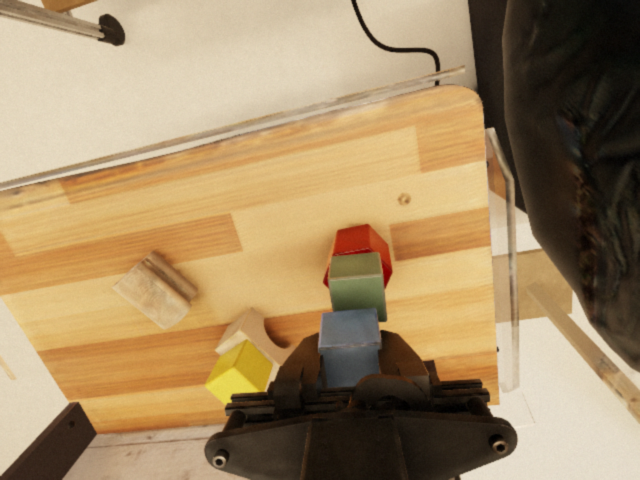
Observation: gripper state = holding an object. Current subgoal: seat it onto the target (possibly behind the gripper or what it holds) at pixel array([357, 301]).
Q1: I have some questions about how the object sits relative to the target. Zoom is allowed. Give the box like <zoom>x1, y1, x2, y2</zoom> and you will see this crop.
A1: <zoom>270, 230, 460, 420</zoom>
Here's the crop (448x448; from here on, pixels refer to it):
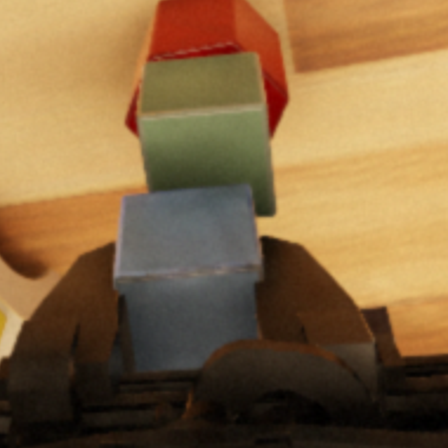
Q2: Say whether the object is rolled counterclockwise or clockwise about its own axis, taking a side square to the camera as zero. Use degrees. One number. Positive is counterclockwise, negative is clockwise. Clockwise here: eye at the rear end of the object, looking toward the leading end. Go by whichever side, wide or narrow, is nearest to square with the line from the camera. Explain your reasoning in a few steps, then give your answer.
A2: Across its leading end, its midline runs from [127, 246] to [253, 234]
Square to the camera, that would run from [127, 248] to [253, 232]
So it's rolled about 2° clockwise
So: -2
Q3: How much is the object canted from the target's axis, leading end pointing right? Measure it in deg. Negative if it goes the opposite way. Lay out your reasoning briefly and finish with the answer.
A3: Leading end at [190, 240]
20 mm back along its center line: [198, 299]
If it were straight, that would be at [189, 300]
The difference has a component of 9.0 px right
At about 4.85 px/mm, that's 9.0 / 4.85 = 1.9 mm
Its rear end leans asin(1.9 / 20) = 5° that way, so its leading end points left
So: -5
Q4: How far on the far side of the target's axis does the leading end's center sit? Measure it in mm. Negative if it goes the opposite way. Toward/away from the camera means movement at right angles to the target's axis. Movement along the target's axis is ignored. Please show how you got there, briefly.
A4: Leading end at [190, 240], target at [206, 168]
Gap along the axis ≈ 2.8 mm
Pushed straight on, it lands at [190, 233]
Its miss has a component of 65.2 px away from the camera
Scale that way ≈ 3.69 px/mm
Offset = 65.2 / 3.69 = 17.7 mm
So: 17.7
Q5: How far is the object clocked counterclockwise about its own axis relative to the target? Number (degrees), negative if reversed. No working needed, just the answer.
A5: -1
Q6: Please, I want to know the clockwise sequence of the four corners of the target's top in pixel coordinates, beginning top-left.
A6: [134, 114], [268, 104], [276, 219], [150, 226]
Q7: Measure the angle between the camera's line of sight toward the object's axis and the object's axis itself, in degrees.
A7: 37
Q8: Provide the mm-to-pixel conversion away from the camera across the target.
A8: 3.8
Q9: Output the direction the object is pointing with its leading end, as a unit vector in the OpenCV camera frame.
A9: [0.00, -0.36, 0.93]
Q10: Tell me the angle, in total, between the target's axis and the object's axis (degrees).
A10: 5
